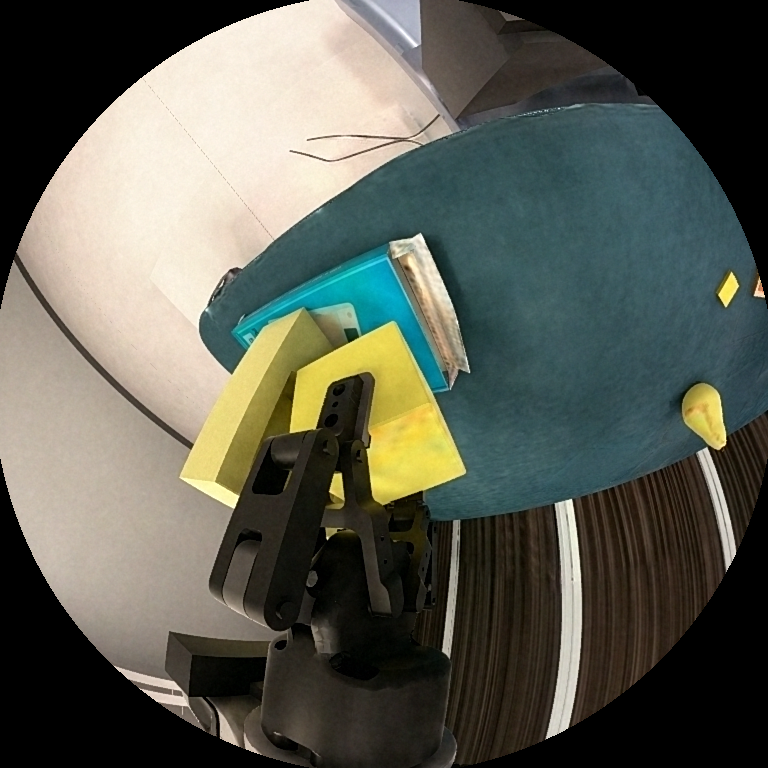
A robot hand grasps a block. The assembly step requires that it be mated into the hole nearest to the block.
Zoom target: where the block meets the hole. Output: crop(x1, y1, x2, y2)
crop(220, 280, 510, 570)
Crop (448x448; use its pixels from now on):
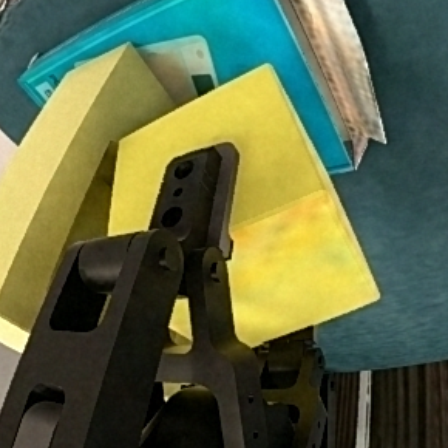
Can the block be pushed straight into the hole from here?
No. Swing the block's tail end 15° toward the bottom of the picture and 10° toward the viewer, pivoting on its leading end. Then slide it straight in.
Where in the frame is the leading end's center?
(165,253)
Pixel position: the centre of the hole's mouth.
(138,256)
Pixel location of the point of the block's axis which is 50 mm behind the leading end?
(277,202)
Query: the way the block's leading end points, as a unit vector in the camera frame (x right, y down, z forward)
[-0.89, 0.43, 0.16]
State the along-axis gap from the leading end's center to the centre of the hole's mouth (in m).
0.015 m
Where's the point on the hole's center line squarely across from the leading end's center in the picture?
(165,253)
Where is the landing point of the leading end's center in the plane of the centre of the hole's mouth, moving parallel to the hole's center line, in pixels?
(138,256)
